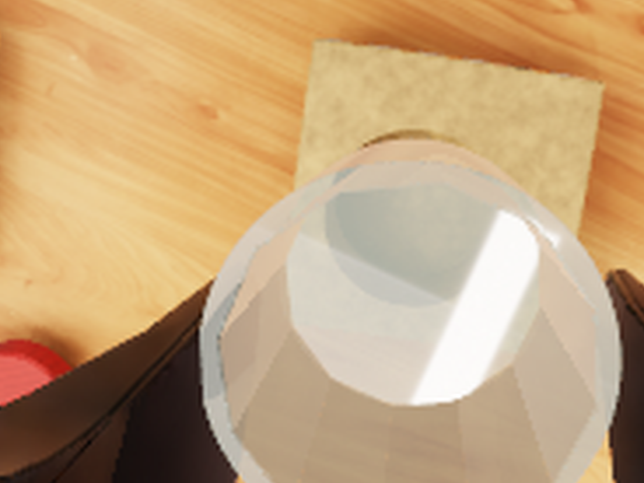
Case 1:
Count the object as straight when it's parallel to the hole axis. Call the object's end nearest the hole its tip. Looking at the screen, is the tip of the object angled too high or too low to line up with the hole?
Too low
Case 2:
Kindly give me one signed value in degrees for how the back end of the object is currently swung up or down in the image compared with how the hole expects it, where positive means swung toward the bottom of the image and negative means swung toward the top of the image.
-4°
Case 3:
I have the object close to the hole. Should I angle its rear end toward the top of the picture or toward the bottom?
Bottom
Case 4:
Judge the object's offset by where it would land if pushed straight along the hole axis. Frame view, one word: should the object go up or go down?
down
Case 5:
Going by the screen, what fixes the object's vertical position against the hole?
Bring it lower
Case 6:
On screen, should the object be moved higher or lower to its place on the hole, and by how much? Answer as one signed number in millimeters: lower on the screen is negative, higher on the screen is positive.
-11 mm
